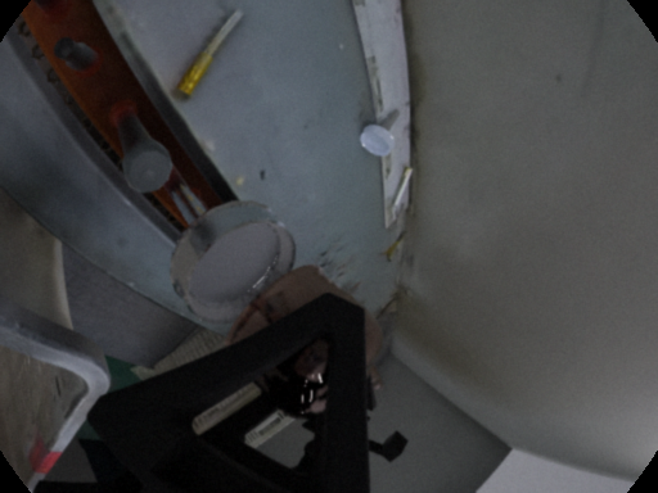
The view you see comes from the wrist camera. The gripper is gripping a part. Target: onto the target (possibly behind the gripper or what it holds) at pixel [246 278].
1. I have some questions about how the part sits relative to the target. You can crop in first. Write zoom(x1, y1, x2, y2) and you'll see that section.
zoom(120, 160, 350, 390)
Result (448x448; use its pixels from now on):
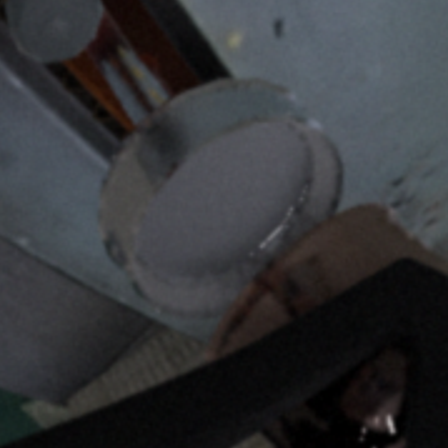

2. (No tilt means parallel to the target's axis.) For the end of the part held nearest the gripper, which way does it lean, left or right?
right

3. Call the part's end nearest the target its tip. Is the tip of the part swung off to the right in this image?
No.

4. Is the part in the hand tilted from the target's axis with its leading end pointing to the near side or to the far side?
Near side

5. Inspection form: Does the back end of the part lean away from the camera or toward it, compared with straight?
The back end leans 7° away from the camera.

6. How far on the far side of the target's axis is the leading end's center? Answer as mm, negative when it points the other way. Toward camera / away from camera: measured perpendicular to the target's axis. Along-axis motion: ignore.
17.6

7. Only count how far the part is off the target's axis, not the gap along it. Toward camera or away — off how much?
17.6 mm away from the camera.

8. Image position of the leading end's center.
[308, 303]

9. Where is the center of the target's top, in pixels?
[246, 230]

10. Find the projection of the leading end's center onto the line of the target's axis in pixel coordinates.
[281, 270]

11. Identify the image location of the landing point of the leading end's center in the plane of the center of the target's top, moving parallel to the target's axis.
[276, 267]

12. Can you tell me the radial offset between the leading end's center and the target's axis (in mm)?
17.6 mm
